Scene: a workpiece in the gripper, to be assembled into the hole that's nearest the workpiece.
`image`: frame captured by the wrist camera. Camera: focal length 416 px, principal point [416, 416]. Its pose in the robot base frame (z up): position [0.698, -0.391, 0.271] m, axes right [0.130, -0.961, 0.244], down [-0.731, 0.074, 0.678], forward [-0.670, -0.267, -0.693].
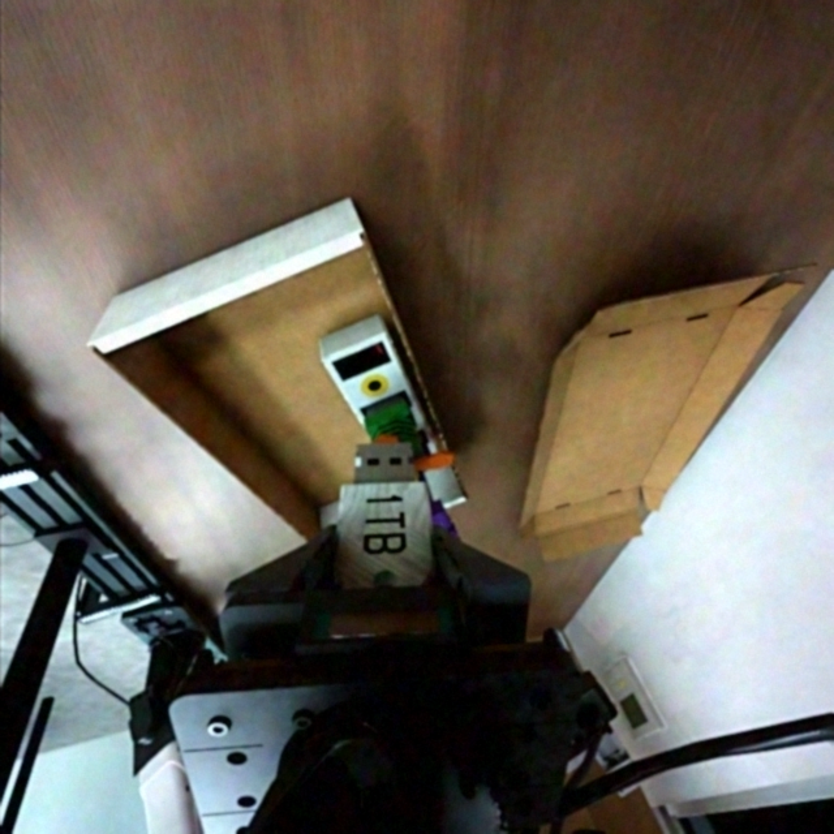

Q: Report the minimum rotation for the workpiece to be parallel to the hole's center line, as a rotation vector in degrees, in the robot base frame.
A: [11, -6, 0]
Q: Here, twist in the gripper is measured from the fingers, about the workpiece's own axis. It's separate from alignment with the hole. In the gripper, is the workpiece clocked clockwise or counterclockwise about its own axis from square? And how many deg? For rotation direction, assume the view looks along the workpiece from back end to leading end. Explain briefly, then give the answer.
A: Across its leading end, its midline runs from [357, 450] to [411, 448]
Square in the fingers, that would run from [357, 450] to [411, 449]
So it's rolled about 0°
So: 0 degrees
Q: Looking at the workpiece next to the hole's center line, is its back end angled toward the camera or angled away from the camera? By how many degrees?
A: Toward, 9 degrees
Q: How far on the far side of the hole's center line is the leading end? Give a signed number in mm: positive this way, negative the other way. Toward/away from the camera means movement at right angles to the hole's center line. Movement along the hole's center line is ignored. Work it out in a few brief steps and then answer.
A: Leading end at [384, 449], hole at [362, 361]
Gap along the axis ≈ 93.5 mm
Pushed straight in, it lands at [361, 362]
Its miss has a component of 0.1 px away from the camera
Scale that way ≈ 1.04 px/mm
Offset = 0.1 / 1.04 = 0.1 mm
So: 0.1
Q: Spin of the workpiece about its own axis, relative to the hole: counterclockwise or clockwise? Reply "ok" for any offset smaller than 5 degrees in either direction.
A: Clockwise
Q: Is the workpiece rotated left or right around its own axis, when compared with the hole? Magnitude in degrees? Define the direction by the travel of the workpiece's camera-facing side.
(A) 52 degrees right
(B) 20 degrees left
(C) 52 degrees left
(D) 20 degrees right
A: D
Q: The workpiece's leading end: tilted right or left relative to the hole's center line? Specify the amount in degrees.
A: Right, 9 degrees
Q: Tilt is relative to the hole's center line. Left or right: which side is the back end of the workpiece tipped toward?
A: Left
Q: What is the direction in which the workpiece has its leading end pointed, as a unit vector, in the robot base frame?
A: [-0.11, -0.19, -0.97]
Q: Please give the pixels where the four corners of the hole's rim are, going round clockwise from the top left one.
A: [334, 363], [381, 343], [389, 360], [343, 379]
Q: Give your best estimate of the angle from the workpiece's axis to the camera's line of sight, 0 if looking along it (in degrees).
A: 41 degrees
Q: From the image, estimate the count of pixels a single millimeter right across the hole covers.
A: 1.3
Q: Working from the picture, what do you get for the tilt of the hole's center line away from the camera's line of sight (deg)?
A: 37 degrees
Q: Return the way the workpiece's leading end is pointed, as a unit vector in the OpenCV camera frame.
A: [-0.07, -0.59, 0.80]
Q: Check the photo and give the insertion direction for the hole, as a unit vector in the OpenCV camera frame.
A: [-0.24, -0.68, 0.69]
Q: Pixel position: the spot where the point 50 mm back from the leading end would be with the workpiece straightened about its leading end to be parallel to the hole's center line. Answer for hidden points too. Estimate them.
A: [402, 517]
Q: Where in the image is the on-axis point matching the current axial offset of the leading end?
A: [384, 449]
